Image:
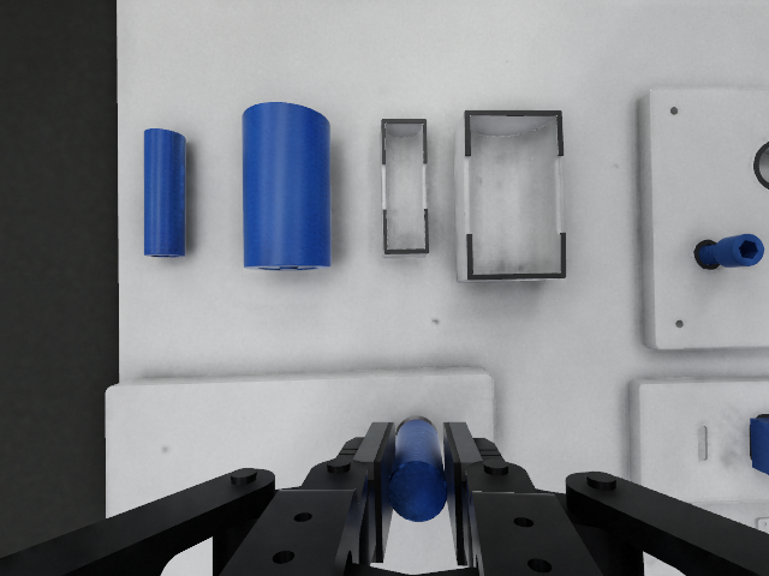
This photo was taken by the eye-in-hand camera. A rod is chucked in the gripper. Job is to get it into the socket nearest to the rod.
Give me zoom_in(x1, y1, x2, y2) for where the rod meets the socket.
zoom_in(360, 370, 530, 540)
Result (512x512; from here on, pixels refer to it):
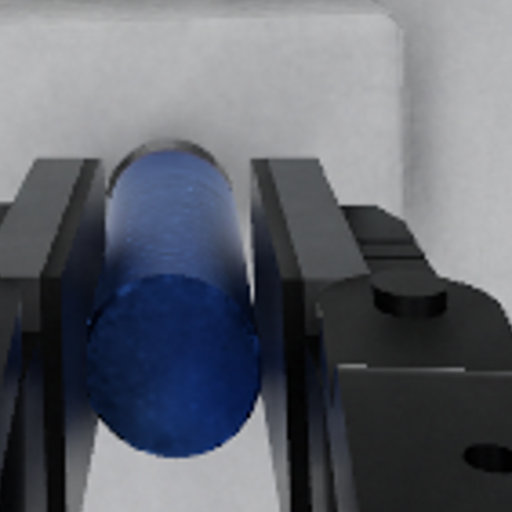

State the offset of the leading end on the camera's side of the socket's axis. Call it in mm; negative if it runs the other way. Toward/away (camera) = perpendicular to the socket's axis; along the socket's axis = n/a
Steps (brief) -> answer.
Leading end at (173, 210), socket at (168, 205)
Gap along the axis ≈ 3.9 mm
Pushed straight in, it lands at (169, 199)
Its miss has a component of 4.8 px nearer to the camera
Scale that way ≈ 7.55 px/mm
Offset = 4.8 / 7.55 = 0.6 mm
Answer: 0.6

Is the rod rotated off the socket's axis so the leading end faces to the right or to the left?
right

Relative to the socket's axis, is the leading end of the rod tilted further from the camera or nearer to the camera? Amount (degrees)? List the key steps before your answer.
Leading end at (173, 210)
50 mm back along its center line: (169, 363)
If it were straight, that would be at (244, 415)
The difference has a component of 71.1 px nearer to the camera
At about 11.34 px/mm, that's 71.1 / 11.34 = 6.3 mm
Its back end leans asin(6.3 / 50) = 7° that way, so its leading end points further from the camera
Answer: 7 degrees further

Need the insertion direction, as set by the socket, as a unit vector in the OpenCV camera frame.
[-0.04, 0.01, 1.00]

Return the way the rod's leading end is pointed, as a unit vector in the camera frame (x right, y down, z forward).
[0.09, 0.10, 0.99]

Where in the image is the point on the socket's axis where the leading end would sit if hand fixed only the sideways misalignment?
(172, 215)
